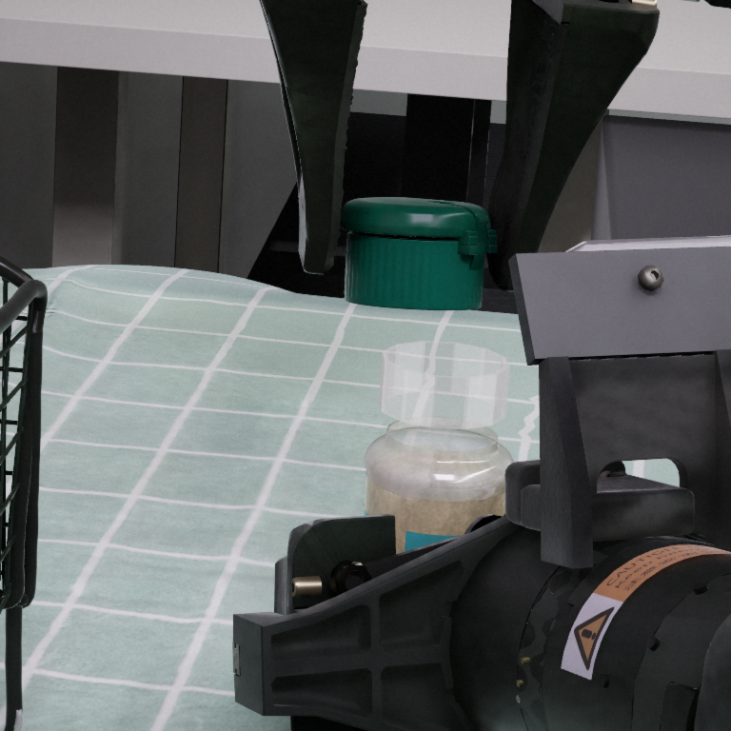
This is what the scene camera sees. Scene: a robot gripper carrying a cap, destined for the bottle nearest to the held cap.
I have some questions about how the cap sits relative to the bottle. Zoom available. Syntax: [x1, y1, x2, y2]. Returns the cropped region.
[210, 190, 520, 500]
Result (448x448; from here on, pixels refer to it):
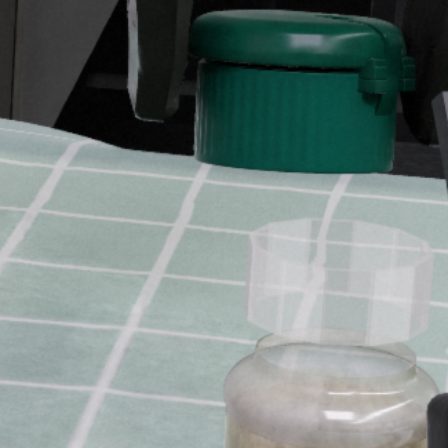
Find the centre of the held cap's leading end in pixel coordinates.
(293, 165)
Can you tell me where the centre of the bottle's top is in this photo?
(340, 244)
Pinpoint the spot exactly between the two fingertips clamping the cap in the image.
(290, 112)
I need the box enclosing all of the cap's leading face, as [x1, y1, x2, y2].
[194, 155, 391, 174]
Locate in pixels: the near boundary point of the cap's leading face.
(291, 173)
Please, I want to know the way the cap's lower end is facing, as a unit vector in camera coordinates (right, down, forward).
[-0.05, 0.99, 0.11]
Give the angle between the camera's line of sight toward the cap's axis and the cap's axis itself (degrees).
85 degrees
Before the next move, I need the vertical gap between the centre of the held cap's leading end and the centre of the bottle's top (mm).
12.8 mm
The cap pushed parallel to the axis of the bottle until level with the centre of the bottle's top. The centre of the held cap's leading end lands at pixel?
(287, 238)
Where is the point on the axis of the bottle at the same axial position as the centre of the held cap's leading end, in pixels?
(346, 170)
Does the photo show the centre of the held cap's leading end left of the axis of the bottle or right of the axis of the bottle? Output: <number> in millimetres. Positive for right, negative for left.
-8.9
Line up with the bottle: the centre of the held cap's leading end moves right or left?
right
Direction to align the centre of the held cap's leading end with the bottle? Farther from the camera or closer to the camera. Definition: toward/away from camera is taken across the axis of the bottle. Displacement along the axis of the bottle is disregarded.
closer
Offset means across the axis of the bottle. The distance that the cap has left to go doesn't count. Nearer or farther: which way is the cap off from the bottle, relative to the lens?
Farther
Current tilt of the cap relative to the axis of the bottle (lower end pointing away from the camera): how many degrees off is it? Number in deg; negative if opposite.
-10
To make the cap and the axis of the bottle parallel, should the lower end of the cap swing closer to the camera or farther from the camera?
farther
